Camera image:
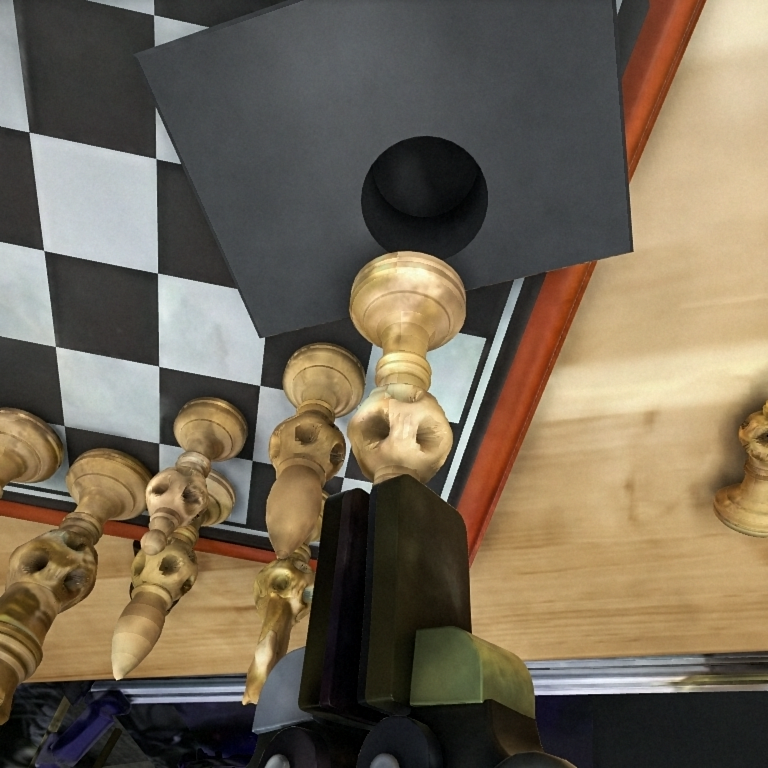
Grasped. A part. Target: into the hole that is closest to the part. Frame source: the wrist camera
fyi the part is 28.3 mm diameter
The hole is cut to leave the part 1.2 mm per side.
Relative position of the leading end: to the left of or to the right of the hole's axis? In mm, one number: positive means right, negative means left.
-2.8
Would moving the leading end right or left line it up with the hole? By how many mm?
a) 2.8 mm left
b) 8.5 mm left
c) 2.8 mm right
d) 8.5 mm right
c
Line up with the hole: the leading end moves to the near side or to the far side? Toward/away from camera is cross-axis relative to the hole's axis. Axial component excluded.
near side
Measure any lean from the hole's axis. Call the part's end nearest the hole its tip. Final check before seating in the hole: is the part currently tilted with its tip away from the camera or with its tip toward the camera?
It is tilted with its tip 16° toward the camera.
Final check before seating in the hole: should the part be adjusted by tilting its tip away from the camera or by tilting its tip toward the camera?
It should be adjusted by tilting its tip 16° away from the camera.
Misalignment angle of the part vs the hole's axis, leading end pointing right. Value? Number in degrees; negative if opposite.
1
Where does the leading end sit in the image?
(408, 295)
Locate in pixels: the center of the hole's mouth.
(424, 202)
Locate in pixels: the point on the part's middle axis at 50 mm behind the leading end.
(394, 465)
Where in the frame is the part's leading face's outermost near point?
(409, 248)
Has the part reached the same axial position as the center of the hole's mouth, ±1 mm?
no
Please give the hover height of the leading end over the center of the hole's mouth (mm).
8.9 mm
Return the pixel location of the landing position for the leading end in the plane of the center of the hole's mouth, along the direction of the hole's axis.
(409, 280)
